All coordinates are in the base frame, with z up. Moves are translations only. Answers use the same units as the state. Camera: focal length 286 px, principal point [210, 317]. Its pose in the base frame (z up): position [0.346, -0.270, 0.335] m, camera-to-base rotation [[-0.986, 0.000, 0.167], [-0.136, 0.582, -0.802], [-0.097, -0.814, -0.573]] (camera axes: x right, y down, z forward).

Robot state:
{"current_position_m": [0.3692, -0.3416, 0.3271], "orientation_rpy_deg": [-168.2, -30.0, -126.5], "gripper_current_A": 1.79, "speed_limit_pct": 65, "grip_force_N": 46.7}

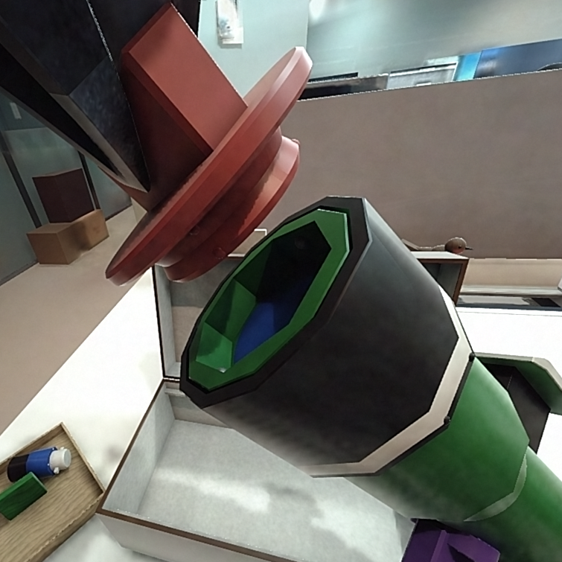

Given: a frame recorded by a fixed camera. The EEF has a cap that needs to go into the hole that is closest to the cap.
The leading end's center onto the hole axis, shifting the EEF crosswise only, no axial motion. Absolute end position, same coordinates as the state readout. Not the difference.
[0.3750, -0.3348, 0.3213]
